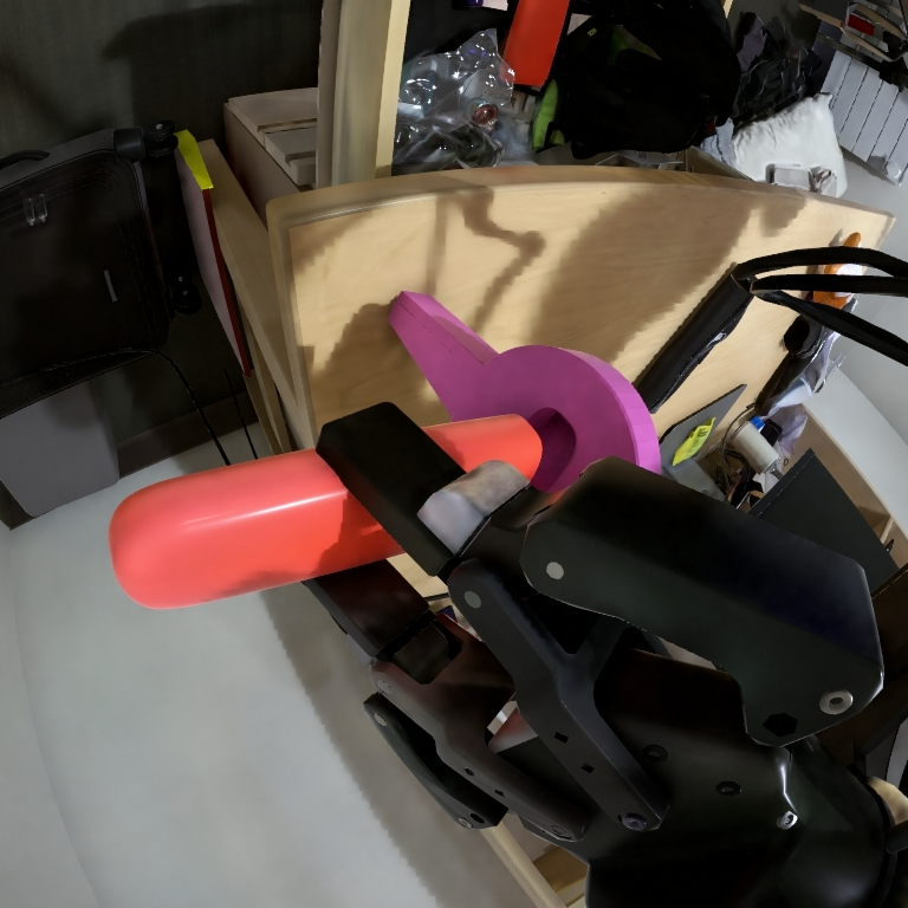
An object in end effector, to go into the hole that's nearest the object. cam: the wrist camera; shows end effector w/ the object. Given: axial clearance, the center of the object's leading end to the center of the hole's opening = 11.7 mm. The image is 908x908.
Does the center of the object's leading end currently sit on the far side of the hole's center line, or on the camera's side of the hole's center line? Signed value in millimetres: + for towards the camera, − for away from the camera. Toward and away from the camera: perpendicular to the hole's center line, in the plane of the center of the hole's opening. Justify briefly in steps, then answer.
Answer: Leading end at [498, 474], hole at [527, 467]
Gap along the axis ≈ 11.7 mm
Pushed straight in, it lands at [522, 470]
Its miss has a component of 5.9 px away from the camera
Scale that way ≈ 2.39 px/mm
Offset = 5.9 / 2.39 = 2.5 mm
=> -2.5
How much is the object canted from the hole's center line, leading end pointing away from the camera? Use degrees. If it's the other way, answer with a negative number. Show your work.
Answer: If it were straight, the object would be seen about 42° from end-on
It's seen about 46° from end-on
Its tail end leans 46 - 42 = 4° away from the camera, so its leading end points towards the camera
=> -4
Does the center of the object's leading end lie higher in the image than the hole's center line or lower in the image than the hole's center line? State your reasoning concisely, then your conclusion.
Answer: Leading end at [498, 474], hole at [527, 467]
Gap along the axis ≈ 11.7 mm
Pushed straight in, it lands at [522, 470]
Its miss has a component of 2.2 px down in the image
Scale that way ≈ 3.07 px/mm
Offset = 2.2 / 3.07 = 0.7 mm
=> lower
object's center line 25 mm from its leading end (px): [434, 490]
